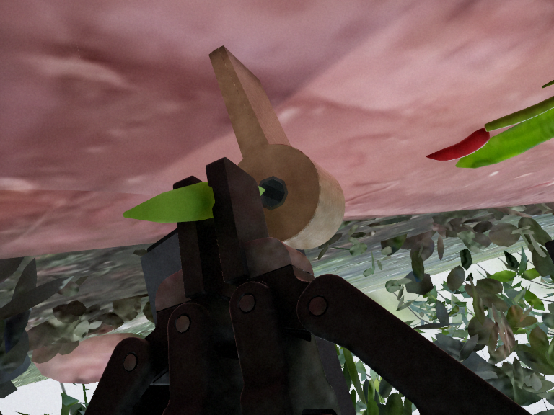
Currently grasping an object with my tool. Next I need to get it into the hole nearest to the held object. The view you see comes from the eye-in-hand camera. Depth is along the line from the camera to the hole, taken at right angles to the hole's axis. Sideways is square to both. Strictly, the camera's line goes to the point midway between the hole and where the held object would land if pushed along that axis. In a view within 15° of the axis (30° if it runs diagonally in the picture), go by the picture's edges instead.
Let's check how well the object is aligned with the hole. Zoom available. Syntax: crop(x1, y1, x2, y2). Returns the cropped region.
crop(230, 150, 330, 250)
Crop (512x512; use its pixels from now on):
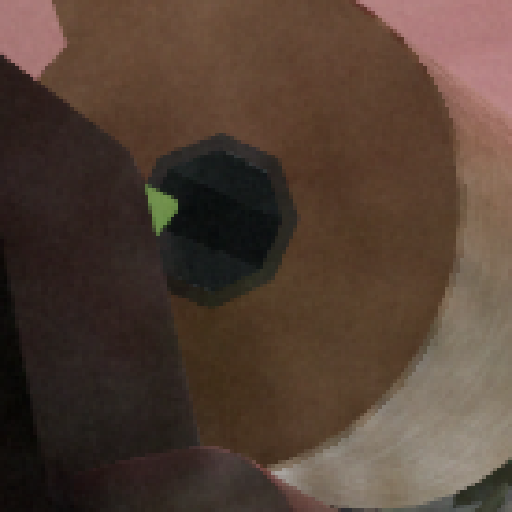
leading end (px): (173, 205)
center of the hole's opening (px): (212, 220)
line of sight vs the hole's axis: 25.0°
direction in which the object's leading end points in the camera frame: [0.29, -0.10, 0.95]

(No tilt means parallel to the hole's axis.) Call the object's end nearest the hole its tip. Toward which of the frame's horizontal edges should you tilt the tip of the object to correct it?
Toward the bottom edge

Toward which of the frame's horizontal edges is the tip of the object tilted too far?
Toward the top edge

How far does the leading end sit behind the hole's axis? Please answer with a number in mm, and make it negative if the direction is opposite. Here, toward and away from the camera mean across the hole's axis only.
+2

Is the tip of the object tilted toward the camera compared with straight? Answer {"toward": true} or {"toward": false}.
{"toward": false}
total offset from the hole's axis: 2 mm
